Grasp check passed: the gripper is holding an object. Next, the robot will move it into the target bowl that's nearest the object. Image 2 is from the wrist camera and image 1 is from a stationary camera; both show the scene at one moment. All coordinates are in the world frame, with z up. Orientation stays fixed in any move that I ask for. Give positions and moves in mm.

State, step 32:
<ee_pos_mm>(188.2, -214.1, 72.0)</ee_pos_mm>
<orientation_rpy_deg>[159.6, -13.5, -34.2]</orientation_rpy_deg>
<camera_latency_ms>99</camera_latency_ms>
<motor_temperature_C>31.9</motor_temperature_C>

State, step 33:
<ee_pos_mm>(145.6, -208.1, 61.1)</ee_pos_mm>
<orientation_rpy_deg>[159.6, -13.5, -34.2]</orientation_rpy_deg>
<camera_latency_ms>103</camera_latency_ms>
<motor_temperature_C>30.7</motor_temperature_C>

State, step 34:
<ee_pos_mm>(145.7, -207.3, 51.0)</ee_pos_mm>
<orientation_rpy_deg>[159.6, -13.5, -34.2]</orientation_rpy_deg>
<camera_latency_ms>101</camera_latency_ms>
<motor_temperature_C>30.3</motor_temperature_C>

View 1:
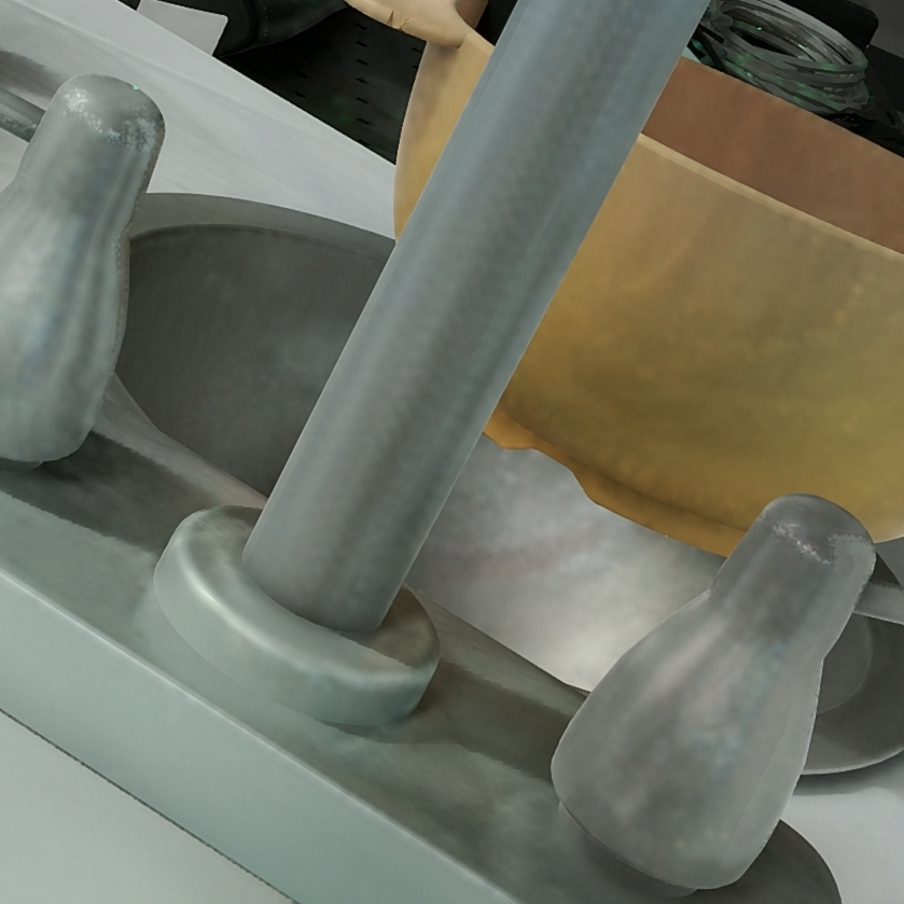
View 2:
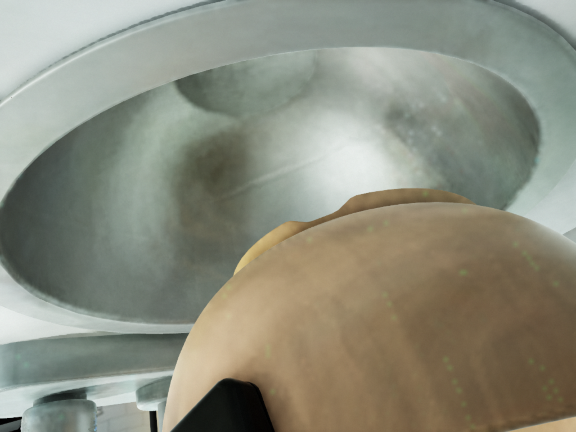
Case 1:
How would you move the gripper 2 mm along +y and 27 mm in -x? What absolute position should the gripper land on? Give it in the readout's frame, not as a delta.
(118.7, -205.3, 51.0)
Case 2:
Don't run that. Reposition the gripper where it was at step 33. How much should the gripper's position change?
(-0.1, -0.8, 10.1)
